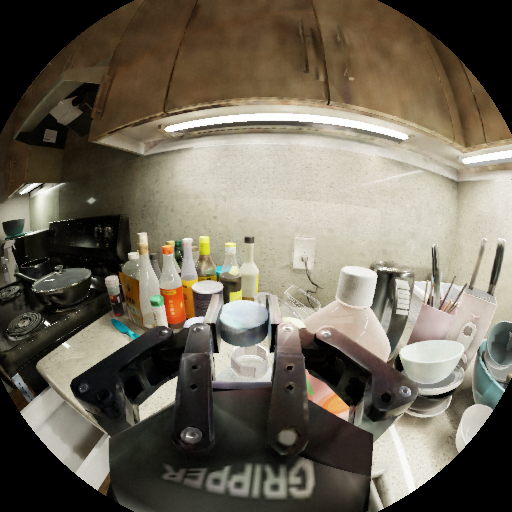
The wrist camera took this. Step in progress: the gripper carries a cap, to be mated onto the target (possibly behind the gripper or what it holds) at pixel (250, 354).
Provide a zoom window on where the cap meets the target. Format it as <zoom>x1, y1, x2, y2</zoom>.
<zoom>210, 300, 310, 400</zoom>
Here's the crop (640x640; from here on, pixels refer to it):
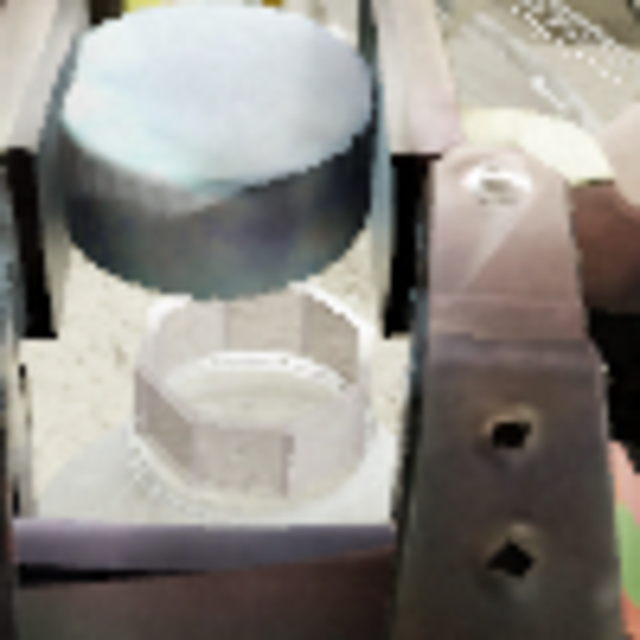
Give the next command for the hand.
Tilt the cap's top 4.8° away from the camera, pivoting on its lower end. Move the cap 5 mm right and 2 mm towards the camera. Then slide it straight on.
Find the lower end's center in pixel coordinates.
[212, 194]
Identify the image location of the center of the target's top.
[256, 348]
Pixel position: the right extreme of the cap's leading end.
[371, 195]
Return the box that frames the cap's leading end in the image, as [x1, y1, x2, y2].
[54, 103, 372, 304]
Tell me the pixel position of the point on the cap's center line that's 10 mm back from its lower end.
[212, 117]
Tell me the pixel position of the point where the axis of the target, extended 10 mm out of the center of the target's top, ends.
[258, 280]
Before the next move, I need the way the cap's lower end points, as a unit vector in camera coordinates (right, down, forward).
[-0.03, 0.95, 0.31]
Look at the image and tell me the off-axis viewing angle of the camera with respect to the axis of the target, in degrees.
47.6
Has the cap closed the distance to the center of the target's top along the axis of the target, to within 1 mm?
No
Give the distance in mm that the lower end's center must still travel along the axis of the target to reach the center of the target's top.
20 mm
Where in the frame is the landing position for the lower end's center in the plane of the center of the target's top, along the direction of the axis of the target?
[212, 335]
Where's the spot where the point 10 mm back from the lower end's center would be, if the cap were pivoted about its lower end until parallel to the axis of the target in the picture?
[213, 112]
